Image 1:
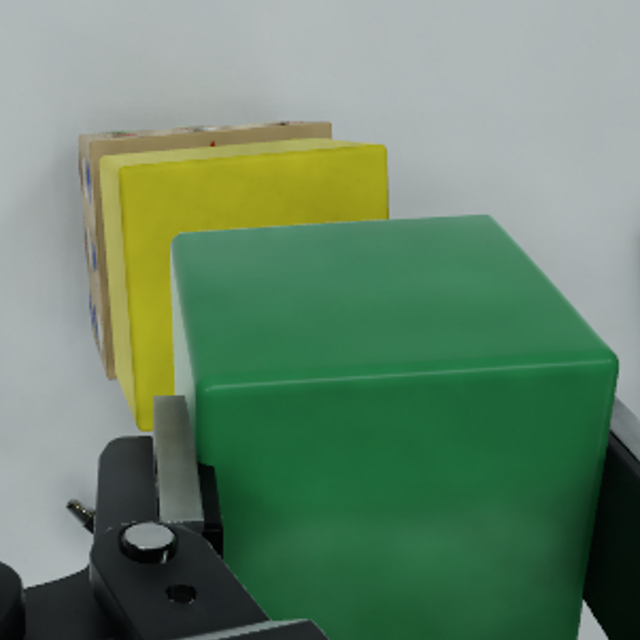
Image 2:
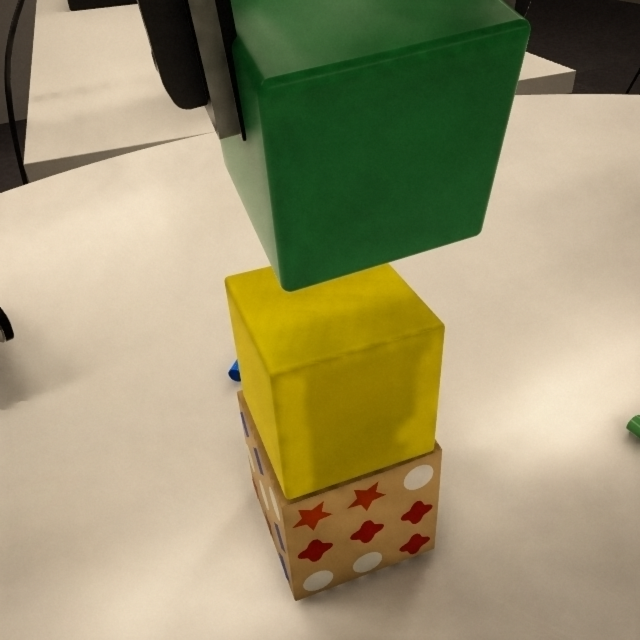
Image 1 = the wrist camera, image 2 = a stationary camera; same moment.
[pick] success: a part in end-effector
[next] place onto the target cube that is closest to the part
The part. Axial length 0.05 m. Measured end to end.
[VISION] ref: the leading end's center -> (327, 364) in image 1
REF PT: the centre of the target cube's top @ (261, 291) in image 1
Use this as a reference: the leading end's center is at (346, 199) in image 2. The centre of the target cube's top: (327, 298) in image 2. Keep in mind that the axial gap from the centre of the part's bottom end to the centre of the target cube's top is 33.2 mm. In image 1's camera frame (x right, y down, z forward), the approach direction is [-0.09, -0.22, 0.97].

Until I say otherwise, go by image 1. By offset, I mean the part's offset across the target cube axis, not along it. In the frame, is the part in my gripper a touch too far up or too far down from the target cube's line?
down

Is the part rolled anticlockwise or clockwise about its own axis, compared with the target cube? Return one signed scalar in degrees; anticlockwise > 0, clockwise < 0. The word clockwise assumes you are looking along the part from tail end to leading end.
-1

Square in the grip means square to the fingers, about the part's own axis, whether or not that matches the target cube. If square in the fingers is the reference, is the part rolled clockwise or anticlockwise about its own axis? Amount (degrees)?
2° anticlockwise

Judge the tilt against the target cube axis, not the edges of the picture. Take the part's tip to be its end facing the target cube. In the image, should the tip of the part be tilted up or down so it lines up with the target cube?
down

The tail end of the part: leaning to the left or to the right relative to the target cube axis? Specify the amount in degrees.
3° left

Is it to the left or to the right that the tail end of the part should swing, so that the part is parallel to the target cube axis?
Right

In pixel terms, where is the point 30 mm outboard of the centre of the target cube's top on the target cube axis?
(298, 318)

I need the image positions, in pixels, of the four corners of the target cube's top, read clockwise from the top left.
(116, 165), (389, 142), (396, 409), (137, 435)

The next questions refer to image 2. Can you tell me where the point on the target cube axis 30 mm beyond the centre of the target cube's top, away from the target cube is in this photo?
(322, 202)

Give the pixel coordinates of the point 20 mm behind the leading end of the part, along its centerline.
(346, 130)

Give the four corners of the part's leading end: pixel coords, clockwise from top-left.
(224, 165), (394, 122), (483, 237), (284, 298)

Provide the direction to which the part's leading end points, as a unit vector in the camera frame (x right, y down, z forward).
[0.03, 0.62, 0.79]

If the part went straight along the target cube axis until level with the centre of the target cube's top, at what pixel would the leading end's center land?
(348, 308)

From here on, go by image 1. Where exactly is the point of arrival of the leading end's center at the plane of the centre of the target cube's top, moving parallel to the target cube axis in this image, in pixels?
(282, 328)

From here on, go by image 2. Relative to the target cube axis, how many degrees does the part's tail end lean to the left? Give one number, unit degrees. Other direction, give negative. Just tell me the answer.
-1
